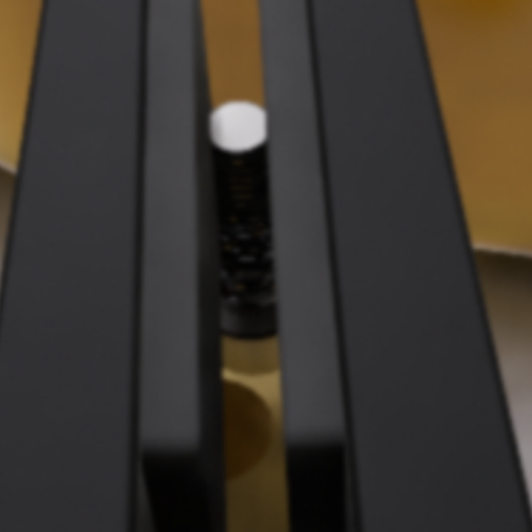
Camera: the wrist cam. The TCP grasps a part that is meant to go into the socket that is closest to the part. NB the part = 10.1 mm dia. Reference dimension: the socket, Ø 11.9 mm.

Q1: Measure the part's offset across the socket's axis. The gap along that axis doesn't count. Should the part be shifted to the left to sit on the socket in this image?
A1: Yes

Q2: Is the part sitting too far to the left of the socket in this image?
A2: No

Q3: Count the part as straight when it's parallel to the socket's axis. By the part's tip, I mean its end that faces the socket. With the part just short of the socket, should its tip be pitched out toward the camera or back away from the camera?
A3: Out toward the camera

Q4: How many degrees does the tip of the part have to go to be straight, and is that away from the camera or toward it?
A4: 15°, toward the camera

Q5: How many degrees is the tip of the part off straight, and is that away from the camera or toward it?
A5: 15°, away from the camera

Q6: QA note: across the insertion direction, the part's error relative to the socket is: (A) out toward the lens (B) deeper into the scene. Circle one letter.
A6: B
